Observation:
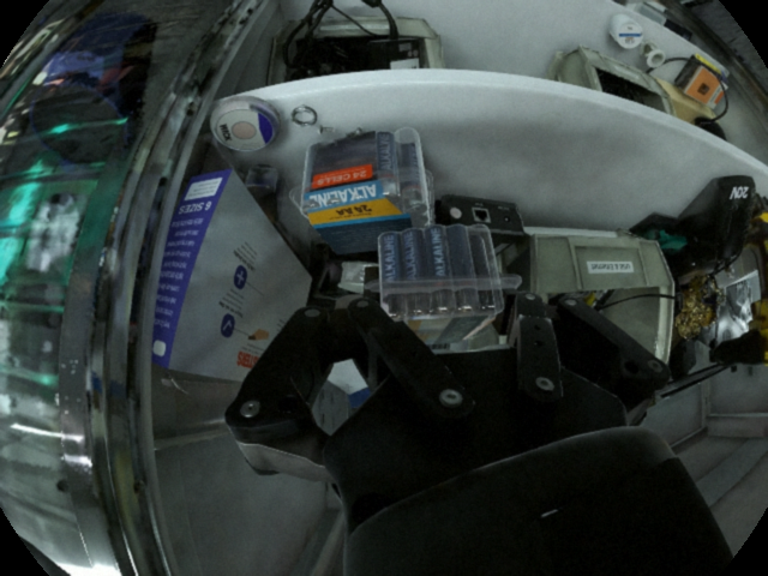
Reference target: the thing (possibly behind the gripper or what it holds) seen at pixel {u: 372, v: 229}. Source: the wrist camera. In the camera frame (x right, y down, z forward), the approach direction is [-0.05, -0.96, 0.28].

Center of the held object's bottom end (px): [428, 255]
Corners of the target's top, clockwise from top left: [297, 210], [426, 191], [430, 245], [336, 256]
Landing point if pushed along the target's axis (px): [423, 213]

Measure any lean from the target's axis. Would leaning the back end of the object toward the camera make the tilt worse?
Yes

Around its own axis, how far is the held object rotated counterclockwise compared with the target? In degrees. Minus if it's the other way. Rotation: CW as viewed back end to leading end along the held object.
-9
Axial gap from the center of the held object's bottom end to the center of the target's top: 26.6 mm
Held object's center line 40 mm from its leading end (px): [435, 325]

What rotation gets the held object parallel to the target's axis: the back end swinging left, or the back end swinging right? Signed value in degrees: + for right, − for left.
1
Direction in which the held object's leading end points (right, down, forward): [-0.04, -0.93, 0.37]

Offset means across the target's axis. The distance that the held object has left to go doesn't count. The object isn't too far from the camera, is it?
No, it isn't.
